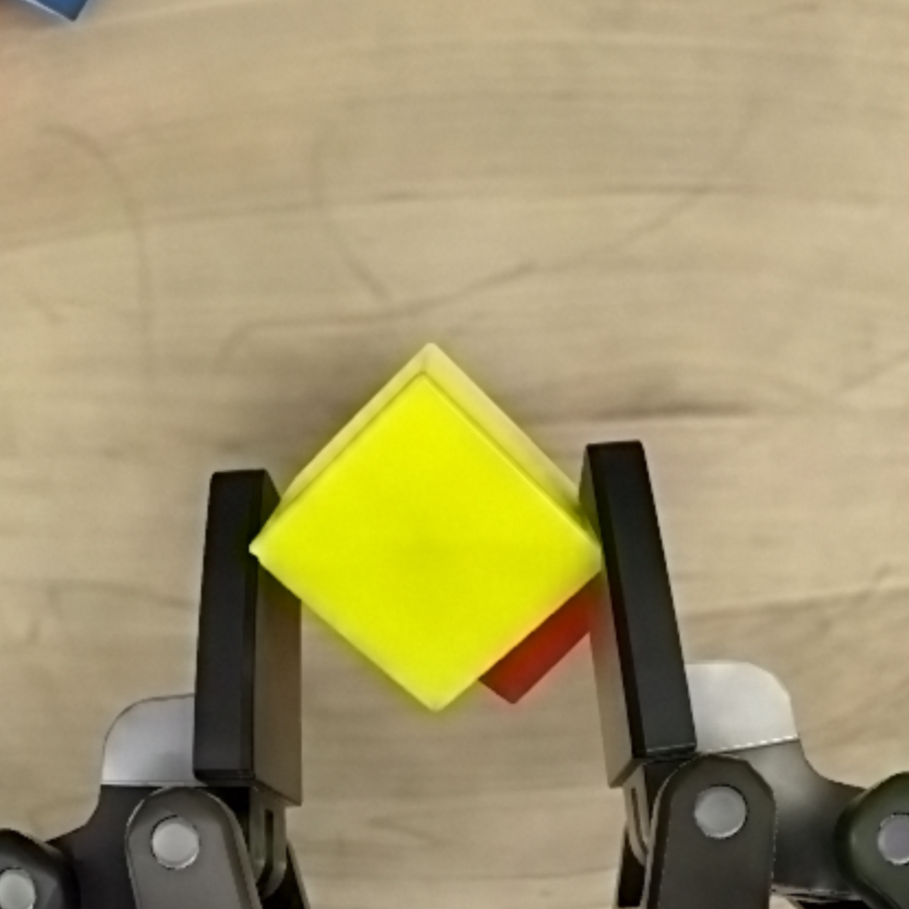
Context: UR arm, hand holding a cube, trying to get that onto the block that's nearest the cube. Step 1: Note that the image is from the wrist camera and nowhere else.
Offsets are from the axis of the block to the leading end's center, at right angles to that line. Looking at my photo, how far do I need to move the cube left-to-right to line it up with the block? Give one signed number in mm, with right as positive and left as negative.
+9 mm

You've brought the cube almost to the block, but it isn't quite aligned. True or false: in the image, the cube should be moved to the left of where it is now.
False

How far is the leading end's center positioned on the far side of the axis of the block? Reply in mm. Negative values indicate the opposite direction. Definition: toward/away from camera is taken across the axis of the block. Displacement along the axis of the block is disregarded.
-21

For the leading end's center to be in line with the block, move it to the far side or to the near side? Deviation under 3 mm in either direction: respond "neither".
Far side

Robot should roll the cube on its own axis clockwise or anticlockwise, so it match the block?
anticlockwise

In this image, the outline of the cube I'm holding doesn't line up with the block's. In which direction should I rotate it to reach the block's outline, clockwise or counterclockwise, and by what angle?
Counterclockwise, 4.1°.

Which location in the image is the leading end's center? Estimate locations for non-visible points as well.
(434, 483)

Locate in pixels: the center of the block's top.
(505, 597)

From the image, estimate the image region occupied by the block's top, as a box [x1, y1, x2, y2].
[373, 470, 635, 709]

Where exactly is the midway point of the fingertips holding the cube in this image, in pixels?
(430, 487)

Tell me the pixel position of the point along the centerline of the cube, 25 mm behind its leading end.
(429, 544)

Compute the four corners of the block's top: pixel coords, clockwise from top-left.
(496, 470), (635, 587), (513, 709), (373, 605)

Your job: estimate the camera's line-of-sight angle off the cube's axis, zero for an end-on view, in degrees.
16.3°

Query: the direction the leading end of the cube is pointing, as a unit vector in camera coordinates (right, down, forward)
[-0.05, -0.26, 0.96]

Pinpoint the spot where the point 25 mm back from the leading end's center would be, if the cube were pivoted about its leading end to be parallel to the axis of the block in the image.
(431, 543)

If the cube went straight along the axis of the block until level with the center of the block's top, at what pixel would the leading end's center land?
(435, 473)
